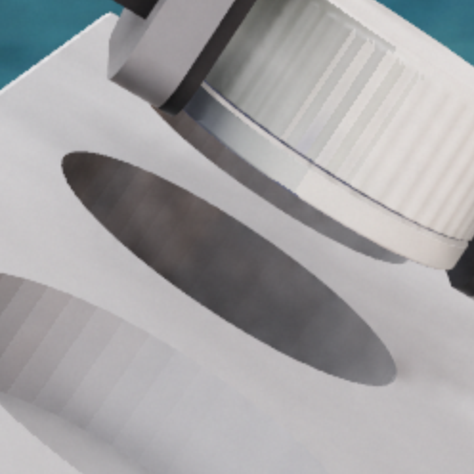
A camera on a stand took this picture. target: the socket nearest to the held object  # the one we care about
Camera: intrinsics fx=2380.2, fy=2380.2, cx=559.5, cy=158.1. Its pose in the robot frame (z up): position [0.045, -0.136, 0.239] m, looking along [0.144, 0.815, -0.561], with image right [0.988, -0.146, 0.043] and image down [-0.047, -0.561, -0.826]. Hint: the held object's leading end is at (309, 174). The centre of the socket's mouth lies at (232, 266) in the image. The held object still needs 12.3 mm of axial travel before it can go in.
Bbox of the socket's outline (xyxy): [62, 151, 397, 386]
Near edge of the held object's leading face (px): (294, 196)
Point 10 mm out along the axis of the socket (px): (289, 182)
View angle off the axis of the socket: 77°
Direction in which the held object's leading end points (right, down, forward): [-0.56, 0.83, 0.08]
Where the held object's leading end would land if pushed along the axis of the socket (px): (237, 278)

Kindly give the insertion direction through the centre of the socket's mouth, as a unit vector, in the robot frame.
[-0.59, -0.28, -0.76]

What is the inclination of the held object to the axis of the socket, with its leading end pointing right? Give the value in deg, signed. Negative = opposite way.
1

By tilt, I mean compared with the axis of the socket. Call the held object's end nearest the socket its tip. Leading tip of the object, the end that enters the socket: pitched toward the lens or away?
Toward the lens

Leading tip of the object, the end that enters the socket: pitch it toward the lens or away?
Away

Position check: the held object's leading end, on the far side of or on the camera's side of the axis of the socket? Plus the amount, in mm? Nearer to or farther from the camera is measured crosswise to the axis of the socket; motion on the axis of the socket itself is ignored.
Camera's side, 3.1 mm

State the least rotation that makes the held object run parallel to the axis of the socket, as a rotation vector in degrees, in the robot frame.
[2, 0, -1]

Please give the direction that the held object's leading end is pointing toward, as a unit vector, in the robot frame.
[-0.58, -0.32, -0.75]
